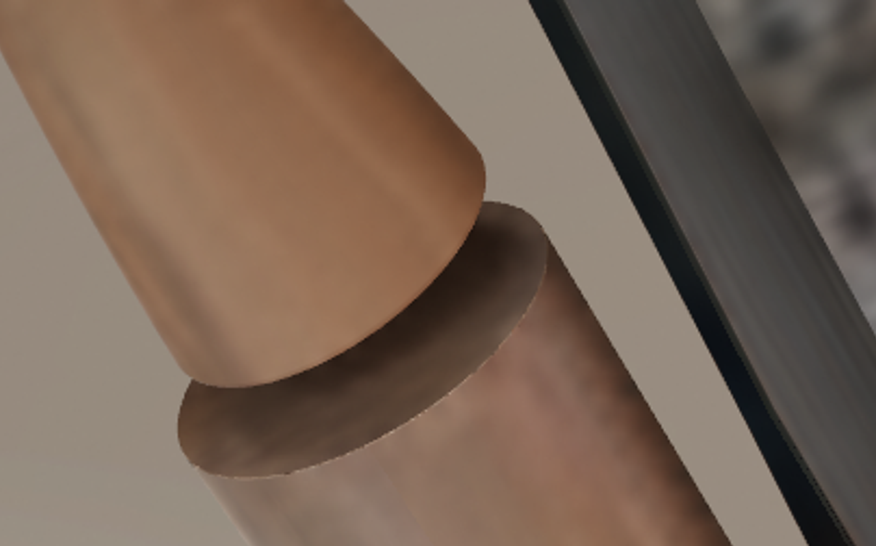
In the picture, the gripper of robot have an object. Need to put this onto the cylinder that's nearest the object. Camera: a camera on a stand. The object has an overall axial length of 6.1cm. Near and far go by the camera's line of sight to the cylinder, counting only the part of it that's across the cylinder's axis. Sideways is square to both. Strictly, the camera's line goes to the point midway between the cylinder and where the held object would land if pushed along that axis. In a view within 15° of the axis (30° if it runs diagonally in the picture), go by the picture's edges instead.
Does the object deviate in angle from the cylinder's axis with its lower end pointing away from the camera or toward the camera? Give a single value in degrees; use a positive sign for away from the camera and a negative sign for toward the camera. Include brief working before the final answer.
If it were straight, the object would be seen about 65° from end-on
It's seen about 63° from end-on
Its back end leans 65 - 63 = 2° toward the camera, so its lower end points away from the camera
Answer: +2
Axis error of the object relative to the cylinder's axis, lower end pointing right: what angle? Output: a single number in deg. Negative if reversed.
+3
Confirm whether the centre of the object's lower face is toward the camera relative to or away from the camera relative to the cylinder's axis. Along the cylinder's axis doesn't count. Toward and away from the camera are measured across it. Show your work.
Lower end at (330,260), cylinder at (359,334)
Gap along the axis ≈ 6.8 mm
Pushed straight on, it lands at (381,338)
Its miss has a component of 15.0 px toward the camera
Scale that way ≈ 6.63 px/mm
Offset = 15.0 / 6.63 = 2.3 mm
Answer: Toward
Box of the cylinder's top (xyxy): [176, 200, 548, 478]
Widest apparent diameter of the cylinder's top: 424 px
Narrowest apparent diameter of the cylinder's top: 188 px
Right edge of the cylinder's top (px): (539,219)
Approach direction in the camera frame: [0.44, 0.70, 0.56]
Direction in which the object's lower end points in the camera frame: [0.47, 0.66, 0.59]
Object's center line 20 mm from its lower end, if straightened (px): (170,13)
